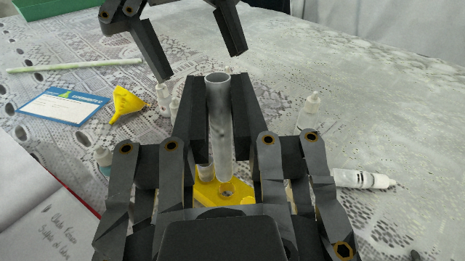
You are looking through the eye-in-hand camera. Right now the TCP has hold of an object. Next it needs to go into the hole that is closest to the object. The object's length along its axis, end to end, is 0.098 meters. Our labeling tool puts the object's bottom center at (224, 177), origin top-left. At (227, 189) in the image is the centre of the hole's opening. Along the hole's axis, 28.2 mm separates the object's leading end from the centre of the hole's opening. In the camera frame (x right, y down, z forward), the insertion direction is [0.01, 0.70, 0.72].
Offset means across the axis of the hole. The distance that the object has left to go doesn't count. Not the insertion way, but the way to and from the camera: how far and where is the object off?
4 mm too close to the camera
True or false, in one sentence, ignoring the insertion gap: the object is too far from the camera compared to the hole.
False, it is not too far from the camera.
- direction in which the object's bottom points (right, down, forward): [0.02, 0.78, 0.62]
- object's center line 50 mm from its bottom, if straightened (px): (221, 141)
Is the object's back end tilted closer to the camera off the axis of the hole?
no
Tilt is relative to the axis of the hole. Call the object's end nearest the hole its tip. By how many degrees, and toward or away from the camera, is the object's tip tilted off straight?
7 degrees, toward the camera.
